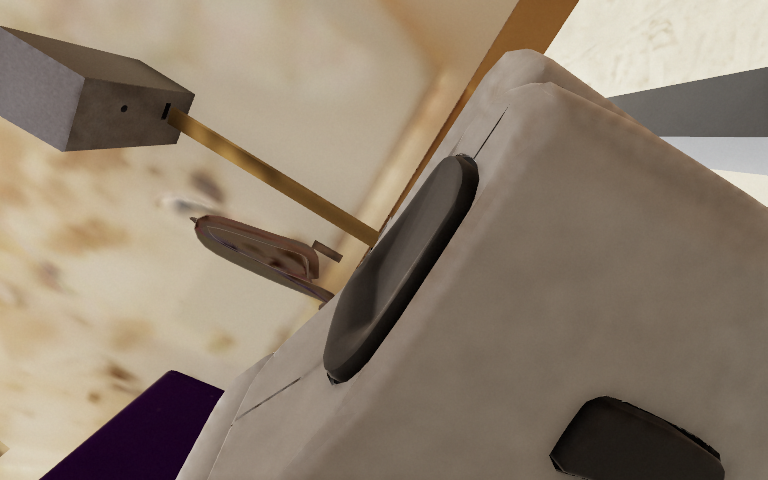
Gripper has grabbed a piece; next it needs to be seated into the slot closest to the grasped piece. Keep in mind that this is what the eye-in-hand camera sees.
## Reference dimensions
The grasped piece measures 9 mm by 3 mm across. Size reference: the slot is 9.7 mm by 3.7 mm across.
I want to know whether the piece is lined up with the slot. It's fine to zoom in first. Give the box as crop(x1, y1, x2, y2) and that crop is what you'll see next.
crop(140, 70, 240, 170)
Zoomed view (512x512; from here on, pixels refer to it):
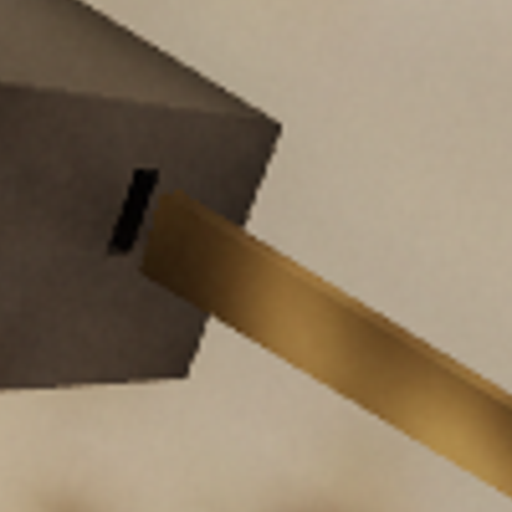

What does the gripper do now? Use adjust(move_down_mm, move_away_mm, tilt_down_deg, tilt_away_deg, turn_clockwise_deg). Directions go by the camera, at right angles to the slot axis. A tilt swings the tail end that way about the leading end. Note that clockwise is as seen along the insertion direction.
adjust(-0.2, 3.2, 0, 1, 7)
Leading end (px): x=160, y=232
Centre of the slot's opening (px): x=132, y=212
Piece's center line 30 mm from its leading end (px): x=417, y=388
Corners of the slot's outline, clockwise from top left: x=136, y=169, x=160, y=171, x=129, y=255, x=105, y=254
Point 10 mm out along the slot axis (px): x=218, y=264
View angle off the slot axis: 59 deg
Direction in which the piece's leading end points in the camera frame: [-0.85, -0.52, -0.08]

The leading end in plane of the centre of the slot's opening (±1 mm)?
No
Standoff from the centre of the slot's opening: 5.1 mm
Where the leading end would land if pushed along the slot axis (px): x=115, y=204
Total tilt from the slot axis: 1 deg
